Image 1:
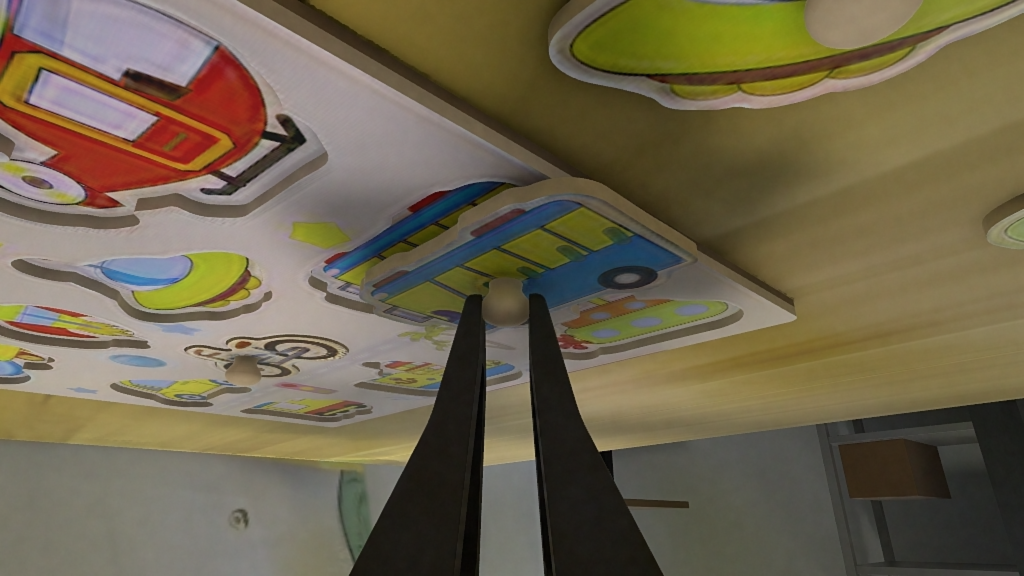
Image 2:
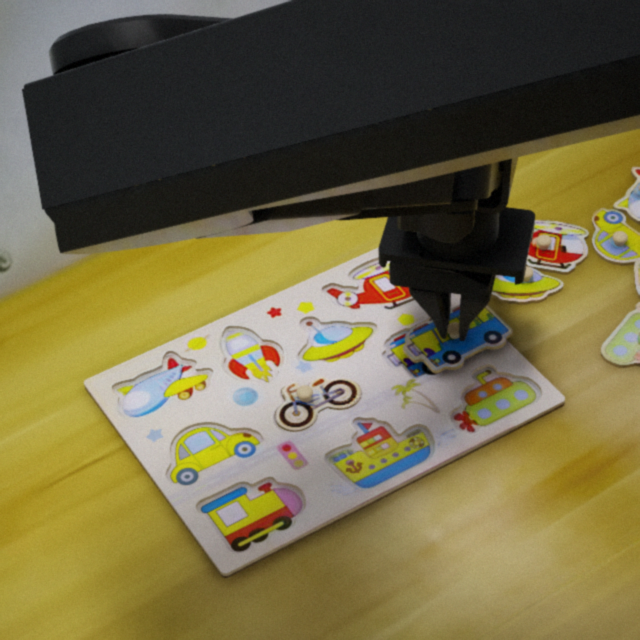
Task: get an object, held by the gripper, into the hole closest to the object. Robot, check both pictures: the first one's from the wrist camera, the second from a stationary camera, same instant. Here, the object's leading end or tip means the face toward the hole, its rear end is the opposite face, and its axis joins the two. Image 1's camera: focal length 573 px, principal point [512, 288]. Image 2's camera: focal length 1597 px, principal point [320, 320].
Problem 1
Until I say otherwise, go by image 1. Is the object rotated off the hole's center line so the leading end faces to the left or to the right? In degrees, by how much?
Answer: 0°

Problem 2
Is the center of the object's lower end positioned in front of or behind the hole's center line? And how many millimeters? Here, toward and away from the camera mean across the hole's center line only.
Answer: in front, 6.0 mm

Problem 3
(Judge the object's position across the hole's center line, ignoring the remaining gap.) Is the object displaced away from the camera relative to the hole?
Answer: No

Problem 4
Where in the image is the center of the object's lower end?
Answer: [507, 273]

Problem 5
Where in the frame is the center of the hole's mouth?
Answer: [450, 273]

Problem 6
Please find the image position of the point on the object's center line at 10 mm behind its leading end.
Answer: [507, 312]

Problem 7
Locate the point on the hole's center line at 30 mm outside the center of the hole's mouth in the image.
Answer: [446, 392]

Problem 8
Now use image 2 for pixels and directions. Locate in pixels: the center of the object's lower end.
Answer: [455, 339]

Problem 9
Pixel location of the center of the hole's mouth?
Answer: [435, 343]

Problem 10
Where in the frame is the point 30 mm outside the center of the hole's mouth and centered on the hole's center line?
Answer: [435, 315]

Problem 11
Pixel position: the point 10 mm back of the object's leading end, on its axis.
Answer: [455, 330]

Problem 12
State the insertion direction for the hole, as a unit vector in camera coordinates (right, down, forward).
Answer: [0.05, 0.70, 0.72]

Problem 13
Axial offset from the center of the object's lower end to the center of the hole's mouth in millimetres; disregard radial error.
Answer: 2.4 mm

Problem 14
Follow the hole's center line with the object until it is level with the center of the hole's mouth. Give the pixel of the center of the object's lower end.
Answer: [455, 341]

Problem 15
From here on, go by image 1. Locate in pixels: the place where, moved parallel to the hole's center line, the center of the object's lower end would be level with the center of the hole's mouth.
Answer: [507, 264]

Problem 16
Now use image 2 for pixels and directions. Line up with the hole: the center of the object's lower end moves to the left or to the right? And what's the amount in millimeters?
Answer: left, 14.9 mm

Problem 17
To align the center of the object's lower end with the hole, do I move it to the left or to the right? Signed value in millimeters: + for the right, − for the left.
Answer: -14.9
